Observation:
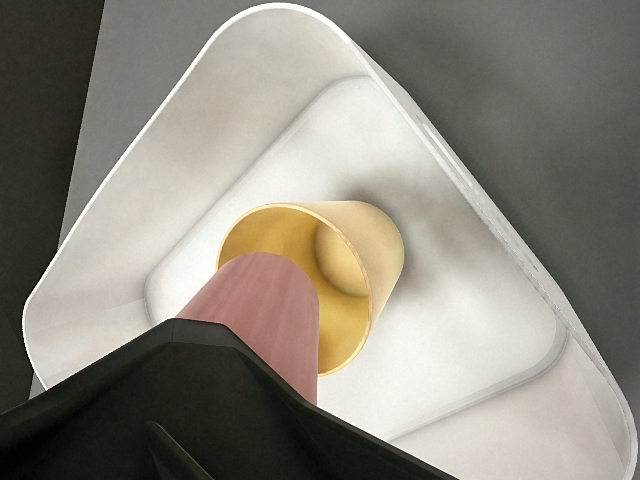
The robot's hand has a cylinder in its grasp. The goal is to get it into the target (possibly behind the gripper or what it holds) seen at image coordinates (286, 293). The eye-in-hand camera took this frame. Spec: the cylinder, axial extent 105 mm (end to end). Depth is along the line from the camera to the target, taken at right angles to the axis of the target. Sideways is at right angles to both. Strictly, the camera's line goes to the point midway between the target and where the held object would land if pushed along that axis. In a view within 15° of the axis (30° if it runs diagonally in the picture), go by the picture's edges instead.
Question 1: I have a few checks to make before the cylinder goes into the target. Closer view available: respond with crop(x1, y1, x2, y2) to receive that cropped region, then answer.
crop(120, 130, 470, 480)
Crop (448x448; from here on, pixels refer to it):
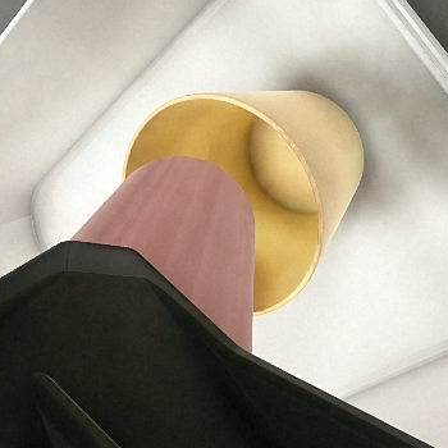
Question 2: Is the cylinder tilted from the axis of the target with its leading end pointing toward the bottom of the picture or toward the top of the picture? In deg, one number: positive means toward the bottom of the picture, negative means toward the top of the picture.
-13
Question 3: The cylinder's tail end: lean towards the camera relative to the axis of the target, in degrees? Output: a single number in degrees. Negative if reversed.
24
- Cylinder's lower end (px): (181, 227)
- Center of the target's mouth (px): (212, 209)
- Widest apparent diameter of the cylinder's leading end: 147 px
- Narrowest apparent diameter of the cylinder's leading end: 138 px
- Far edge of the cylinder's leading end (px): (126, 269)
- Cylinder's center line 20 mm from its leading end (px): (171, 253)
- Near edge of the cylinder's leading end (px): (239, 183)
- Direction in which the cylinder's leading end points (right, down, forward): [0.01, -0.19, 0.98]
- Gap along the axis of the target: 17.3 mm
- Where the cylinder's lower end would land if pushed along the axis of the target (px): (212, 208)
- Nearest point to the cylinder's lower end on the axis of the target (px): (182, 228)
